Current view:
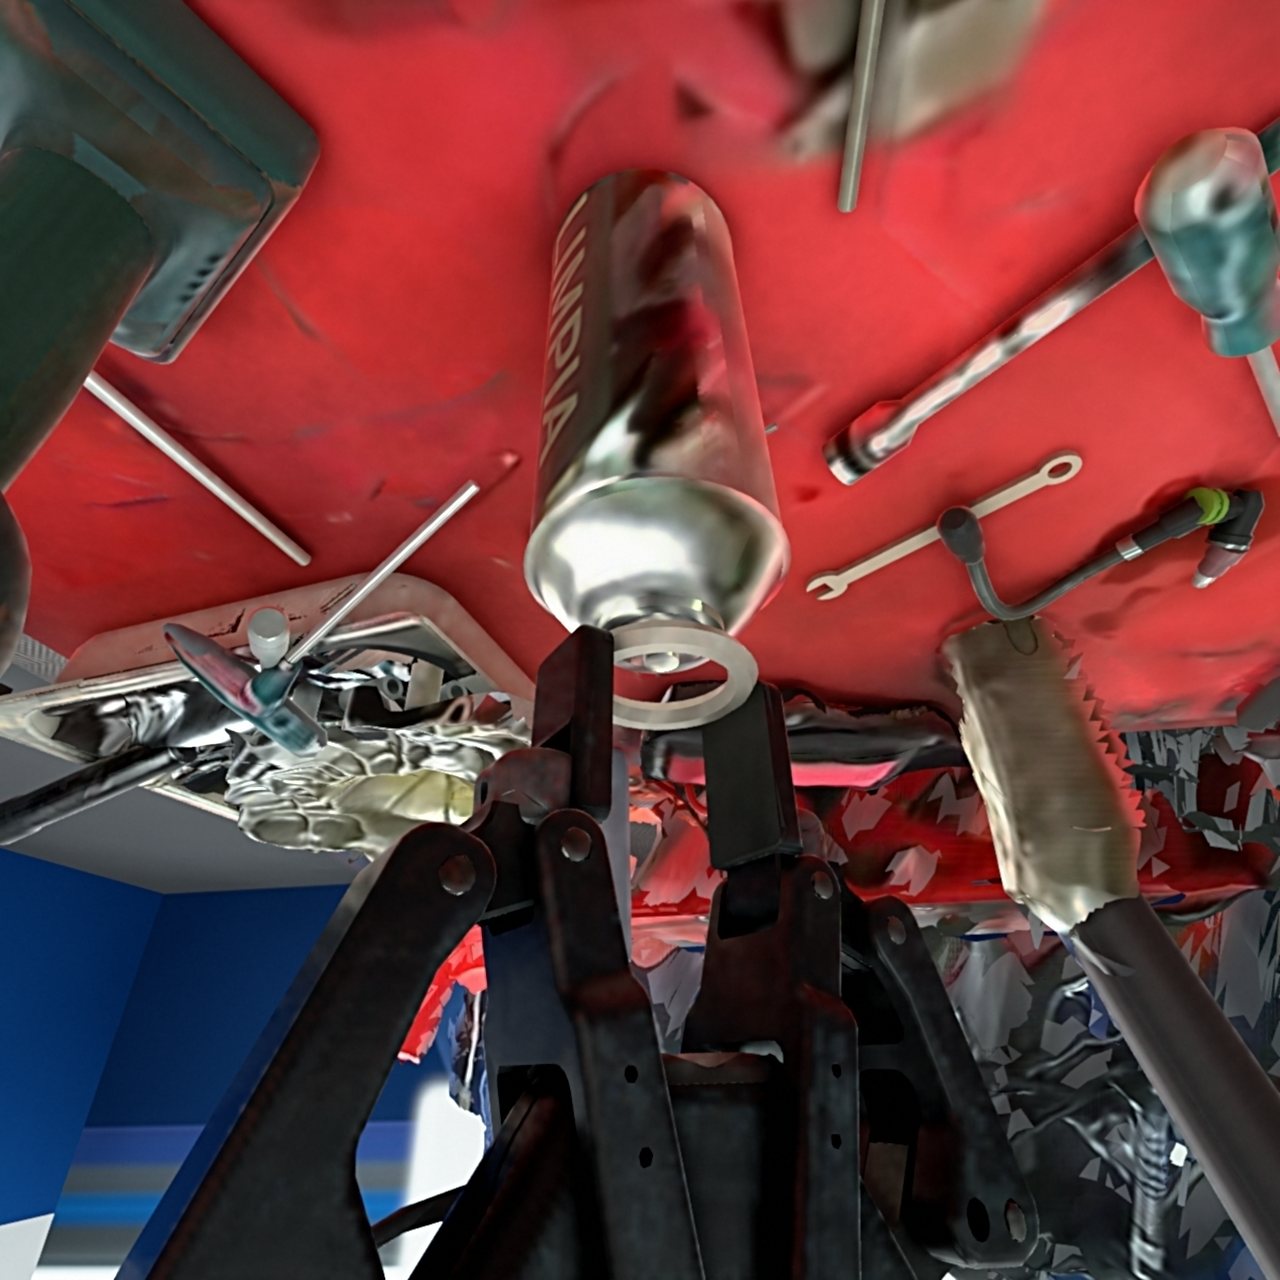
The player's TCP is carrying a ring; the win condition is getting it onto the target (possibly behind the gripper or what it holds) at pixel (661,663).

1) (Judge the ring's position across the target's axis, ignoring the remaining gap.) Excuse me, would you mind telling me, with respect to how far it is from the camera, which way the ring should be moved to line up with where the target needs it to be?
Farther from the camera
